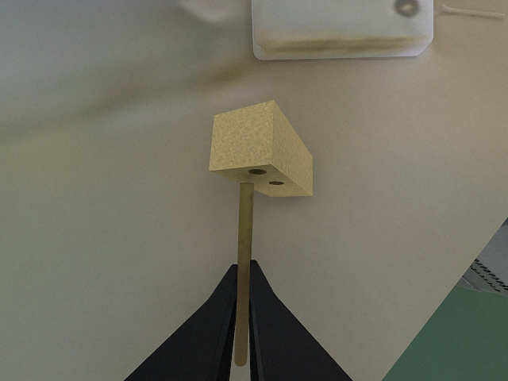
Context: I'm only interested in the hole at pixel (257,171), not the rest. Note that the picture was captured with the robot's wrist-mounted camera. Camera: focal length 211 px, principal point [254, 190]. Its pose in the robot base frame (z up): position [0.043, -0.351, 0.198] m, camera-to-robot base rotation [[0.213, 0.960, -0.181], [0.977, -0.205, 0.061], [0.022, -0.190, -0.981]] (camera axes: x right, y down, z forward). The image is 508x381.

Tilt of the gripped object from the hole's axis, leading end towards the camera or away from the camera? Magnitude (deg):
19° towards
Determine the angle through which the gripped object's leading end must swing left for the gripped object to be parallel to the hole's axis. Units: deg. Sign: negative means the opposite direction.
-1
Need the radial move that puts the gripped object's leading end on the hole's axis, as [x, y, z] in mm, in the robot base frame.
[1.2, 4.3, 8.7]
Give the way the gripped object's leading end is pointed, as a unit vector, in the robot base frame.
[-0.92, 0.23, 0.33]
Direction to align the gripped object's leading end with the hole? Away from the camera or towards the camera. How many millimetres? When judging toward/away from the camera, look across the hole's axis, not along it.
9 mm towards
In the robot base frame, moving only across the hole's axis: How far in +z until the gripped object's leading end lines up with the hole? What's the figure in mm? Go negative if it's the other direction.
9
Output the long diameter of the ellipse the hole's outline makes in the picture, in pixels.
19
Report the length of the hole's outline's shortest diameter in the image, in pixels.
5
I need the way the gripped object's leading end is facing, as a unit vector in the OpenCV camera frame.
[0.04, -0.99, -0.14]
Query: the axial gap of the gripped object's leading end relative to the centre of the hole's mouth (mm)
3
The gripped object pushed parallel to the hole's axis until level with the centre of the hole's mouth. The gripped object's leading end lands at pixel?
[247, 176]
